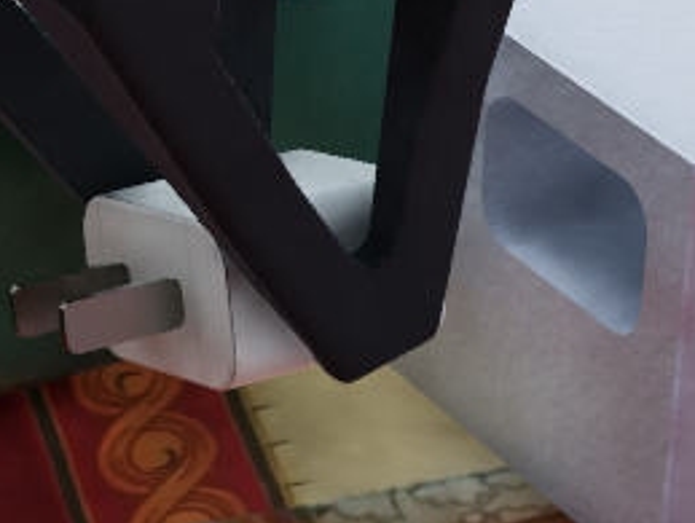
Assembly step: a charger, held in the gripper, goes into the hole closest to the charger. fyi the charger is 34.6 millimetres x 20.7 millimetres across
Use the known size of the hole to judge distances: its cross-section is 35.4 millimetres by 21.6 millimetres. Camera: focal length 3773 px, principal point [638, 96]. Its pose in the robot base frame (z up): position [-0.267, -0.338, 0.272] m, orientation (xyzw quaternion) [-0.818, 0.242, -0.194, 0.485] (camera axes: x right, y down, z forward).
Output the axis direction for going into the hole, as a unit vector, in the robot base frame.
[1.00, 0.00, 0.00]

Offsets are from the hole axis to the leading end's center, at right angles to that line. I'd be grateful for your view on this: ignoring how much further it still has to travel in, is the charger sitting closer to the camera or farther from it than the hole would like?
farther

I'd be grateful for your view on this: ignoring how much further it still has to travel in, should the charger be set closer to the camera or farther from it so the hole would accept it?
closer

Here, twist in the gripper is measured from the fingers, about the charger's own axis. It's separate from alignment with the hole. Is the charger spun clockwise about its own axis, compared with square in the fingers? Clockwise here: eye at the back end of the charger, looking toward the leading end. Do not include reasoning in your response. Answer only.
no

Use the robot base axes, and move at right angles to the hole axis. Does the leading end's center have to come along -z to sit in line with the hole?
no

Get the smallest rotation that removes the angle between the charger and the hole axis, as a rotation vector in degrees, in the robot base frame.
[0, -1, 0]

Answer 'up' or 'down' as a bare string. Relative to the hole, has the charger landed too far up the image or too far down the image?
up

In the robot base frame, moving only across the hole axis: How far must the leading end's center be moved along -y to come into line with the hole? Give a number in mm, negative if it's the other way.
8.0

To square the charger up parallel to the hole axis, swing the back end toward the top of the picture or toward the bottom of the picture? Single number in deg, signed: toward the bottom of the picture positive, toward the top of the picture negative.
1.0

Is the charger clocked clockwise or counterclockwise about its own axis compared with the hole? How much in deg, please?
counterclockwise, 18.2°
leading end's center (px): [369, 239]
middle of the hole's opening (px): [561, 213]
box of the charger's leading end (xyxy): [294, 148, 449, 333]
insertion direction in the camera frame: [0.81, -0.21, 0.55]
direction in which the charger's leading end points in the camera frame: [0.80, -0.19, 0.57]
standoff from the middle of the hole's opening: 23.4 mm
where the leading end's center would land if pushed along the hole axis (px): [525, 197]
